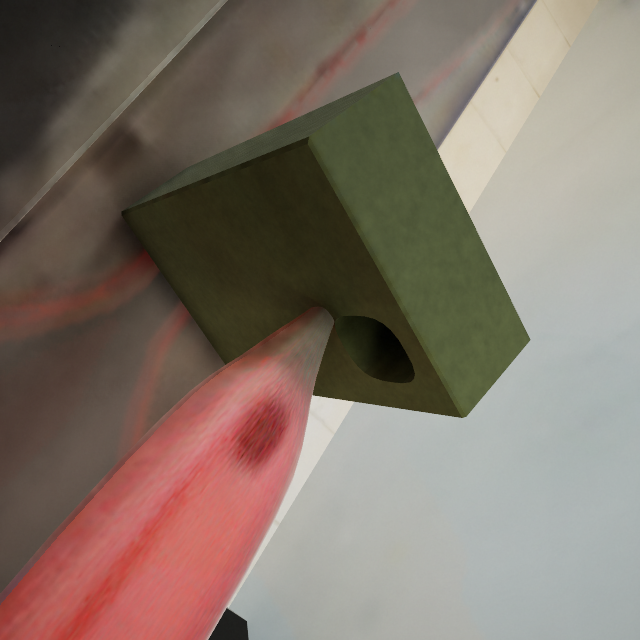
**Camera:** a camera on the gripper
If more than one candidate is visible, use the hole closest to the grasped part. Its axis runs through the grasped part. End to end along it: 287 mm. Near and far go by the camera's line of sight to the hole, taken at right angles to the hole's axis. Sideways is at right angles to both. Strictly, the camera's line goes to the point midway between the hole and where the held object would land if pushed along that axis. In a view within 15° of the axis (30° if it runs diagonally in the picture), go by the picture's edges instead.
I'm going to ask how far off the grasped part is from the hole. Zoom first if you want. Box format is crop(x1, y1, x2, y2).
crop(160, 210, 480, 530)
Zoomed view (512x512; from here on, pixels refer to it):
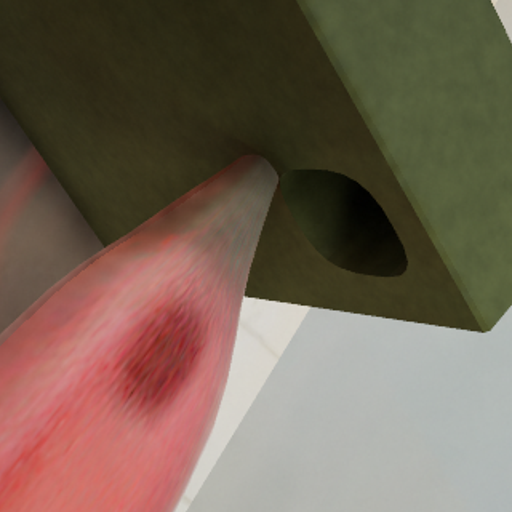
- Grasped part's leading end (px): (258, 169)
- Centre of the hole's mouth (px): (341, 223)
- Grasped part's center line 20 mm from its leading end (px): (144, 314)
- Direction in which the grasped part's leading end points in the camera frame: [0.51, -0.66, 0.55]
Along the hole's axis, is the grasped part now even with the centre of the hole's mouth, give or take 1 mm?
Yes
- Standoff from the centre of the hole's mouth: 0 mm
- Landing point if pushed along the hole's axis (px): (261, 166)
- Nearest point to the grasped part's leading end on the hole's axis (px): (338, 226)
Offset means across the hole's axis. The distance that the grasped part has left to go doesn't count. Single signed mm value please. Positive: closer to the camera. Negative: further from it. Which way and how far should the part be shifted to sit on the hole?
4
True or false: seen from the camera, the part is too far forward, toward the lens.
False
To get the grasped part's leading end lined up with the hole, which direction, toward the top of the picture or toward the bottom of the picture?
Down
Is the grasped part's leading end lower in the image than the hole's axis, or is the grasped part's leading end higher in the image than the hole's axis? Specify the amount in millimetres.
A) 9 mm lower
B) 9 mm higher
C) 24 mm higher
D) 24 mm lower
B
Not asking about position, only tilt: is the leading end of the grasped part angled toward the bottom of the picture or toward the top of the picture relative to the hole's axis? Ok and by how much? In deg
8 degrees up
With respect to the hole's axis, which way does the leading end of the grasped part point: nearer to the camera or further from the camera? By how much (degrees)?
6 degrees further
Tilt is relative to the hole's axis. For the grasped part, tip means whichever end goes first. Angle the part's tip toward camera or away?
toward
